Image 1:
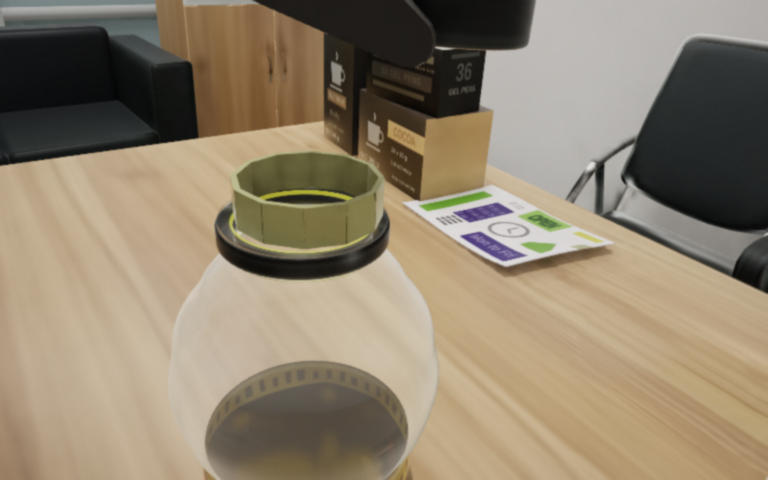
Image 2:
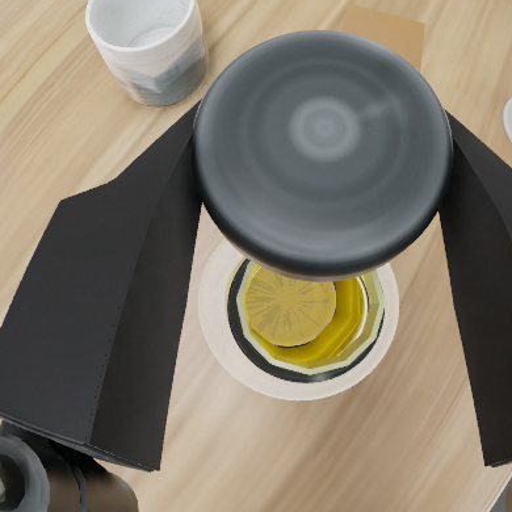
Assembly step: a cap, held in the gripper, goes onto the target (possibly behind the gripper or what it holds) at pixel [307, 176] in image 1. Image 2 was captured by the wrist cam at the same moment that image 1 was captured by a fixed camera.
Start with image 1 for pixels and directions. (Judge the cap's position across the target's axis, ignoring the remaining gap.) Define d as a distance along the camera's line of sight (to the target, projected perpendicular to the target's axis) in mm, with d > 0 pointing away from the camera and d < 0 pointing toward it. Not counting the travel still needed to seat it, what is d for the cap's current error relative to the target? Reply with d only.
-9.4

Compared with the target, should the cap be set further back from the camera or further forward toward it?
Further back

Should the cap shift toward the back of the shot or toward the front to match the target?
Toward the back

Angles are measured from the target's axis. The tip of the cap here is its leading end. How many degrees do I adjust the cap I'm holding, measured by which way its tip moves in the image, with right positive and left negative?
4°

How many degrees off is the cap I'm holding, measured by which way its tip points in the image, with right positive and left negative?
-4°

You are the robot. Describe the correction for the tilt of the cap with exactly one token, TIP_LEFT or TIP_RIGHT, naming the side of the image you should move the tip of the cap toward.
TIP_RIGHT

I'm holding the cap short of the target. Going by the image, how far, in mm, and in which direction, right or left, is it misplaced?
22.6 mm, right

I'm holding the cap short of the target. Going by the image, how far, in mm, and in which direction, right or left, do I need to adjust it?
22.6 mm, left

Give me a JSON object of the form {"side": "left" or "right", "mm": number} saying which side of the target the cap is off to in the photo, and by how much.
{"side": "right", "mm": 22.6}

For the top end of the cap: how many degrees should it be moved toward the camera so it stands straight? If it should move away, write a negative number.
+2°
